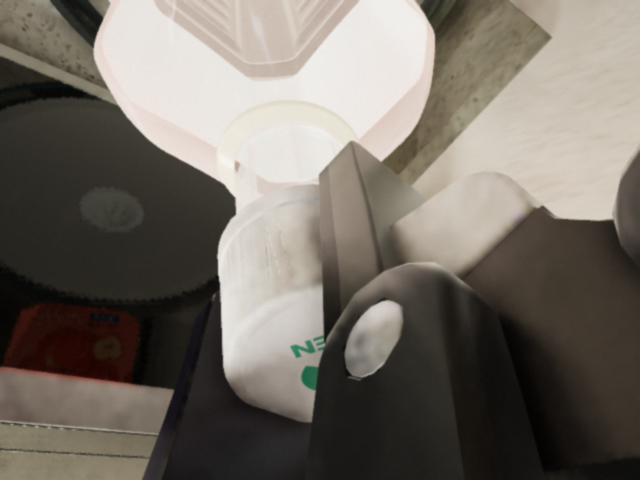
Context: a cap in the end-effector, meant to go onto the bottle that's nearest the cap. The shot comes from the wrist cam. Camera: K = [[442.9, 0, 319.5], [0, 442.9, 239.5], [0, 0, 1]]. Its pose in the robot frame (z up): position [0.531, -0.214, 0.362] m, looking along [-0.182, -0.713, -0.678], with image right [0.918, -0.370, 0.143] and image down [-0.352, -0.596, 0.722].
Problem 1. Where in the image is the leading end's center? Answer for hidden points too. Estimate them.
(308, 258)
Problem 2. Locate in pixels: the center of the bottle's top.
(303, 230)
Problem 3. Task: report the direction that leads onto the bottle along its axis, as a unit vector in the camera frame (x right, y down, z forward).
[-0.14, -0.72, 0.68]
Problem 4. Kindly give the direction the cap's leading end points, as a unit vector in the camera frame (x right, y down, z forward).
[-0.16, -0.60, 0.78]
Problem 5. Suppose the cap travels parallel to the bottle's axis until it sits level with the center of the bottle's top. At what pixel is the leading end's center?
(302, 224)
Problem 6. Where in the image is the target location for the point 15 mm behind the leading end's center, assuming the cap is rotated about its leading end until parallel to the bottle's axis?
(320, 331)
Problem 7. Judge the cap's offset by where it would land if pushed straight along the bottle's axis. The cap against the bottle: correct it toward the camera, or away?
away
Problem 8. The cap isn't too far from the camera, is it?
No, it isn't.
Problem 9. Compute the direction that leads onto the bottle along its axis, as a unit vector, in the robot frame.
[0.00, 0.00, -1.00]
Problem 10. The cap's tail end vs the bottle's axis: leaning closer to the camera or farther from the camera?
closer
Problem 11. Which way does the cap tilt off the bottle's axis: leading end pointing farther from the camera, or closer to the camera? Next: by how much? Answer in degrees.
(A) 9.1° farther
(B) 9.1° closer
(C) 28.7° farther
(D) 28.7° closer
A
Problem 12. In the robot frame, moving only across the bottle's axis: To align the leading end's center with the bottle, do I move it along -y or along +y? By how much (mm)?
-y, 1.7 mm
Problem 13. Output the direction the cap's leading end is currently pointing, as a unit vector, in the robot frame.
[-0.07, -0.14, -0.99]
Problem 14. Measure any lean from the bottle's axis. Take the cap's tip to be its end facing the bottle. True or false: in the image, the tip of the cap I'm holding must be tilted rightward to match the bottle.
True
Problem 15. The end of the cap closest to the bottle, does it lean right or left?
It leans left.
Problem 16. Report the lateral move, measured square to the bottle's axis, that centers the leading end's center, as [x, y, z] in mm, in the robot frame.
[-0.4, -1.7, 0.0]
